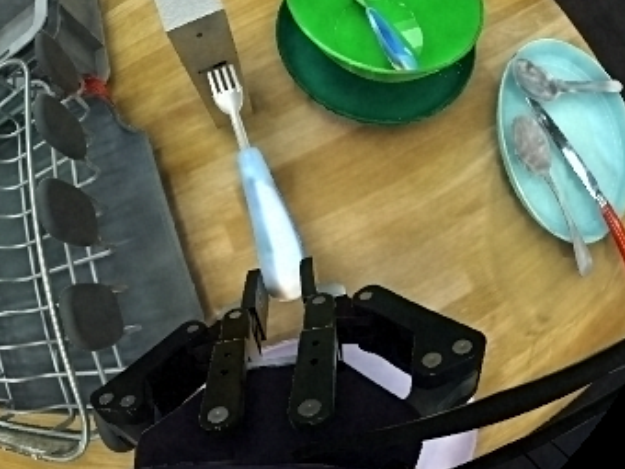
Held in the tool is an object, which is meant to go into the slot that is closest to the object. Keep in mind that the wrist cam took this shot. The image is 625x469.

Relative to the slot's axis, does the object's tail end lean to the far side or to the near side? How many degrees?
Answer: far side, 5°
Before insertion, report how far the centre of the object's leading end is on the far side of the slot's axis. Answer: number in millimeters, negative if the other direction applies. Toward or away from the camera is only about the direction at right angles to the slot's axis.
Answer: -0.7
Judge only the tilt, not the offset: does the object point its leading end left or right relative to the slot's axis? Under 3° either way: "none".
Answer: right
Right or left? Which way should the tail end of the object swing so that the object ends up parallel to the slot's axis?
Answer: right
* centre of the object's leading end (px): [219, 68]
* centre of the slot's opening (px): [212, 67]
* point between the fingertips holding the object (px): [285, 279]
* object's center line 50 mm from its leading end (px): [243, 140]
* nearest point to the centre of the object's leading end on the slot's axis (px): [214, 71]
